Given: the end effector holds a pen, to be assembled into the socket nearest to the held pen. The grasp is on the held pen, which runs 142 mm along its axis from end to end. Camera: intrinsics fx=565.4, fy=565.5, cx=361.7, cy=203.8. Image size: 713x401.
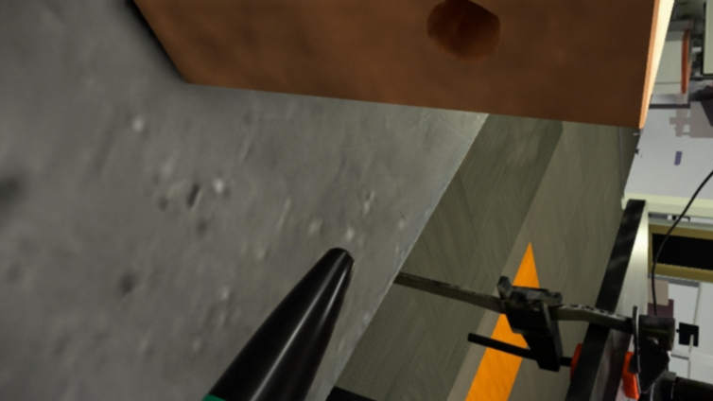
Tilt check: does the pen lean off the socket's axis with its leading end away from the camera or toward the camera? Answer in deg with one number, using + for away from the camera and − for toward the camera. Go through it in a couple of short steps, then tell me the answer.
If it were straight, the pen would be seen about 66° from end-on
It's seen about 64° from end-on
Its rear end leans 66 - 64 = 2° toward the camera, so its leading end points away from the camera
Answer: 2

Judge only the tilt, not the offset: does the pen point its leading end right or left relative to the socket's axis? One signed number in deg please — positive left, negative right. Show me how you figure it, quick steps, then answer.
Leading end at x=343, y=254
10 mm back along its center line: x=303, y=321
If it were straight, that would be at x=306, y=324
The difference has a component of 3.8 px left
At about 8.6 px/mm, that's 3.8 / 8.6 = 0.4 mm
Its rear end leans asin(0.4 / 10) = 2° that way, so its leading end points right
Answer: -2

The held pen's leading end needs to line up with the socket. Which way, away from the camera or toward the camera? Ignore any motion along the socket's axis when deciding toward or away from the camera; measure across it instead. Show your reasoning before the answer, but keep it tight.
Leading end at x=343, y=254, socket at x=464, y=31
Gap along the axis ≈ 34.5 mm
Pushed straight in, it lands at x=439, y=75
Its miss has a component of 50.0 px away from the camera
Scale that way ≈ 5.15 px/mm
Offset = 50.0 / 5.15 = 9.7 mm
Answer: toward
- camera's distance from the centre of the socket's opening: 8.4 cm
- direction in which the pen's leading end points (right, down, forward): [0.45, -0.73, 0.52]
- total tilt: 3°
